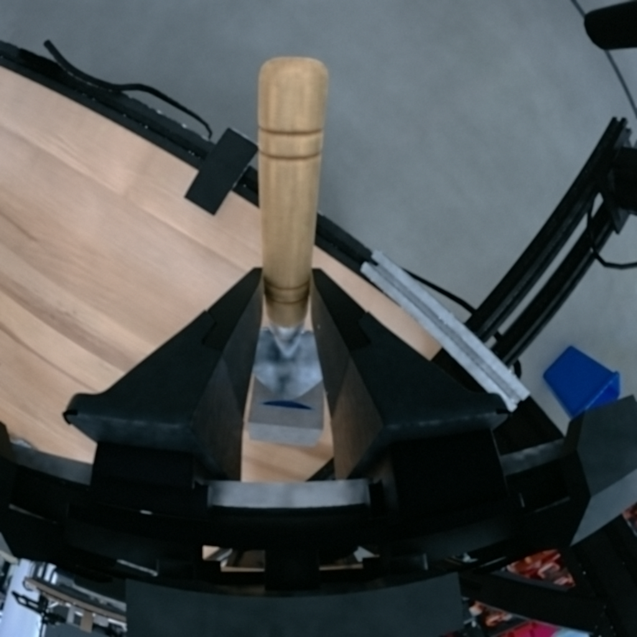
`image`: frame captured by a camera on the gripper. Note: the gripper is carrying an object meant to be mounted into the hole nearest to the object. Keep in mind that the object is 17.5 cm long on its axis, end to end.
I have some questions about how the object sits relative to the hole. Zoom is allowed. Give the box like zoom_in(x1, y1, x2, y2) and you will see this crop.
zoom_in(180, 270, 380, 470)
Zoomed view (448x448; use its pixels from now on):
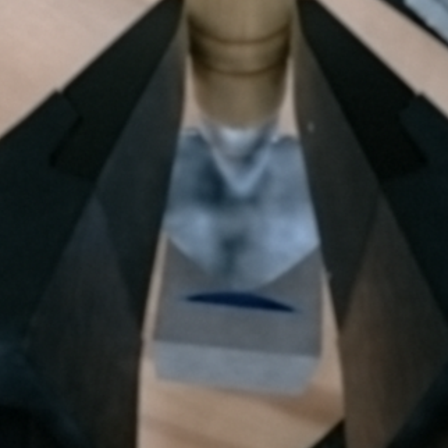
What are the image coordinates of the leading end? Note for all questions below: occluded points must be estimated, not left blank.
[242, 289]
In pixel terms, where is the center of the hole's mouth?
[240, 300]
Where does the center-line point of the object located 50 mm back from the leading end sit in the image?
[241, 191]
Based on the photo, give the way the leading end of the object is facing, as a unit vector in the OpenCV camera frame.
[-0.08, 0.64, 0.76]
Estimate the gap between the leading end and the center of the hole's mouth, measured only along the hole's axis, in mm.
14.3 mm
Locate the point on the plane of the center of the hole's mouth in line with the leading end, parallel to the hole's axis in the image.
[238, 309]
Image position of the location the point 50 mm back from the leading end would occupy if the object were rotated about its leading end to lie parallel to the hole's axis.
[262, 193]
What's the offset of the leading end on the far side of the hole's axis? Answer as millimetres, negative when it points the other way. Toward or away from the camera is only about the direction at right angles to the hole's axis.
-3.1
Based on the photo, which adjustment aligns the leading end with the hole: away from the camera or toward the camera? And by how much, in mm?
Away, 3.1 mm
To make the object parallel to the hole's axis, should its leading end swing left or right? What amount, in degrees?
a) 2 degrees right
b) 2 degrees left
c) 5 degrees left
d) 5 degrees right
c
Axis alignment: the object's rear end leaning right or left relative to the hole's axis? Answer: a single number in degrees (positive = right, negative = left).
-5
